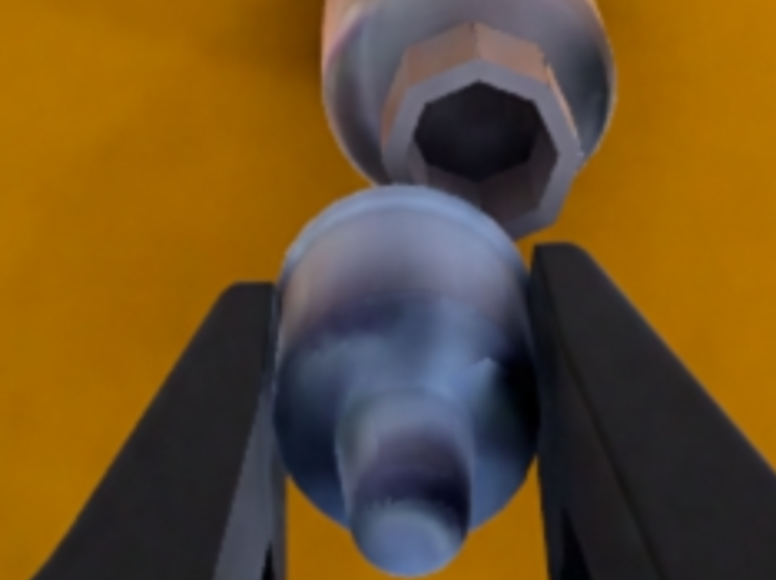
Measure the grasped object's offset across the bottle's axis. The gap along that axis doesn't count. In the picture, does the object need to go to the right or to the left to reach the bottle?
It needs to go to the right.
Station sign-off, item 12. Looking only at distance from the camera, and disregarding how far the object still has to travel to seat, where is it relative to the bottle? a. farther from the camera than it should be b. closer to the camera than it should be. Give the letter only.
a
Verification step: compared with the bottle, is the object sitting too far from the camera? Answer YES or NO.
YES
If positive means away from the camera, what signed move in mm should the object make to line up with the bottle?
-8.9 mm
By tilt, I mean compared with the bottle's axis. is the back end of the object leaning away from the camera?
yes
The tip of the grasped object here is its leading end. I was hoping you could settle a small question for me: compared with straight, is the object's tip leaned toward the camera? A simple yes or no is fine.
Yes
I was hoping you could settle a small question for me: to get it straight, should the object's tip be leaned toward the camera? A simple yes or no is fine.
No
